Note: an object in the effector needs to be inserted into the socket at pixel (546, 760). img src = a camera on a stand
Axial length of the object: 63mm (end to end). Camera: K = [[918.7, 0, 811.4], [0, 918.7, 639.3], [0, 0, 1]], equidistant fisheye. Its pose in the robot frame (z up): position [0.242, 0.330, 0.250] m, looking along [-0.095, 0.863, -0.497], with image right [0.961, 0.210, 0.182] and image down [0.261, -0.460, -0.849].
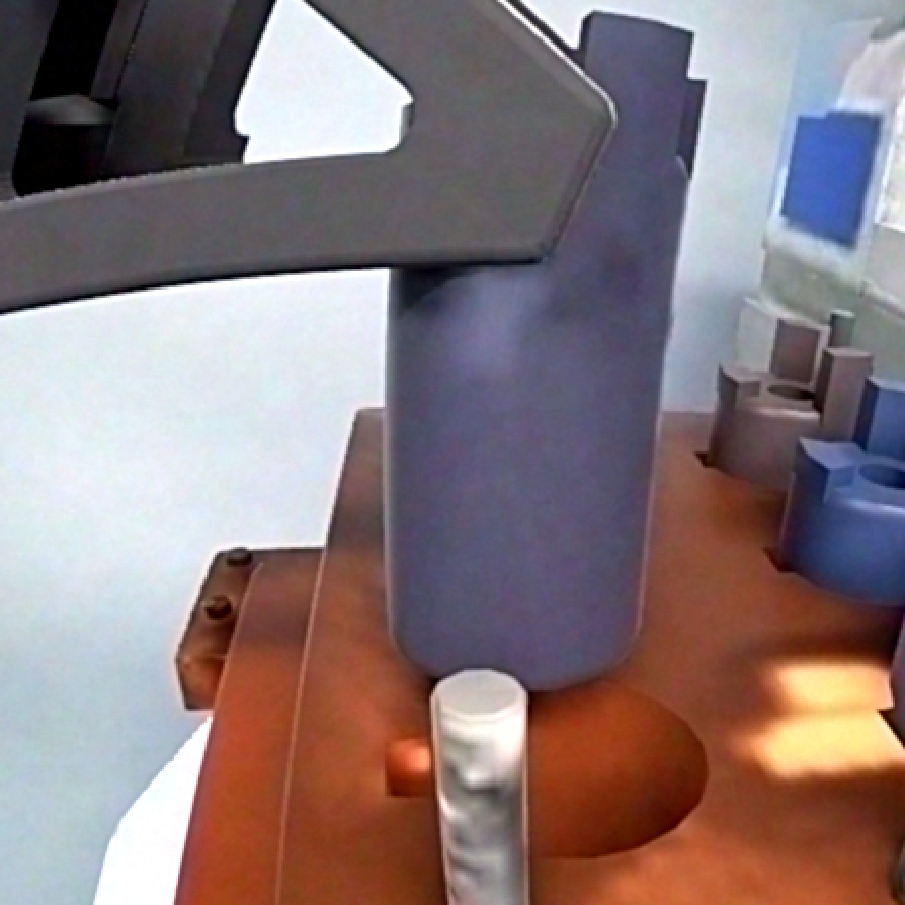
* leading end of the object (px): (513, 627)
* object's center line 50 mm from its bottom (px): (544, 159)
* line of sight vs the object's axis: 62.7 degrees
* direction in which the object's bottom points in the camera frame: [-0.16, 0.88, 0.44]
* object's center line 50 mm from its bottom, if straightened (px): (548, 159)
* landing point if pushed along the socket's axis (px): (513, 671)
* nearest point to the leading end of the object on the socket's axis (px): (547, 713)

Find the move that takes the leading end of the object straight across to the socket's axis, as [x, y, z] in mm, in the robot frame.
[10.5, -12.7, 0.0]

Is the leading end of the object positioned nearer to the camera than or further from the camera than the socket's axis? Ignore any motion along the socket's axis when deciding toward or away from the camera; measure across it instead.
further

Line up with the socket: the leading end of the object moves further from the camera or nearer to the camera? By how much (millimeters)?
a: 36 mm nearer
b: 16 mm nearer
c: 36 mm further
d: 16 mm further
b

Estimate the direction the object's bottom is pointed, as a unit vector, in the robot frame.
[0.04, -0.06, -1.00]

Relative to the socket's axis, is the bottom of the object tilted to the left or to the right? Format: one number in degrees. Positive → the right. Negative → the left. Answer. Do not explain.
0.5

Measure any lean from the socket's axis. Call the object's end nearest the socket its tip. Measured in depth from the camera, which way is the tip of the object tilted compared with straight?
Toward the camera

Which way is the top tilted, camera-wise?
Away from the camera.

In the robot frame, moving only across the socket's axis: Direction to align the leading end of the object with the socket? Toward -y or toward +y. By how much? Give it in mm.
-y, 13 mm

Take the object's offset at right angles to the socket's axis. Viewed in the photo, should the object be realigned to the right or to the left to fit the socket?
Right
